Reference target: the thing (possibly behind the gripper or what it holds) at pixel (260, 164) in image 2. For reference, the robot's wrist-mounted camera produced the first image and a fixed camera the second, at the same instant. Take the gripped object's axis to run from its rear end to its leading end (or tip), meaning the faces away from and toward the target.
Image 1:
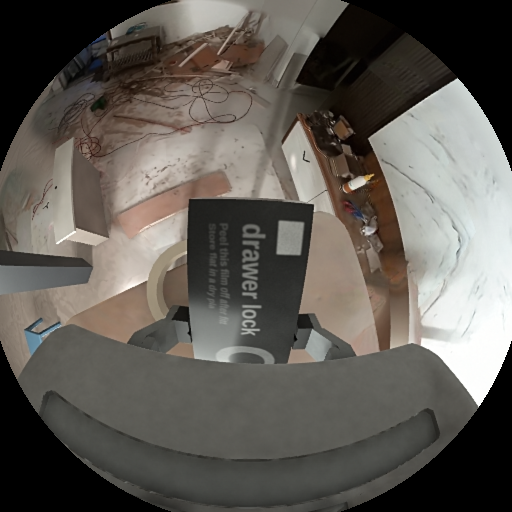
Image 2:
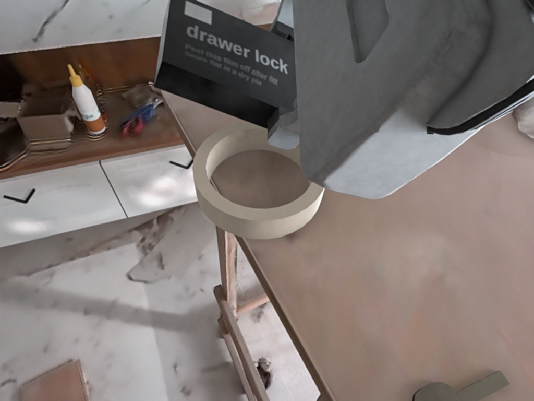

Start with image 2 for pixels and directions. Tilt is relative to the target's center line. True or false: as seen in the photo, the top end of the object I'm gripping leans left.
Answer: False
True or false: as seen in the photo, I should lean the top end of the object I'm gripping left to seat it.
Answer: True
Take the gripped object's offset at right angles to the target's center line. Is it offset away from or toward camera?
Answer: Away
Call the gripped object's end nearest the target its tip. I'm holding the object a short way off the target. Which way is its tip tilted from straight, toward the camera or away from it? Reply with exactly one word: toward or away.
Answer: away
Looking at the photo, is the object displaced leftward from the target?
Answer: No
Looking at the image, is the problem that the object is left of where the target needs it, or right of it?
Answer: It's right of it.
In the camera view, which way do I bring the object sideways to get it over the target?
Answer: To the left
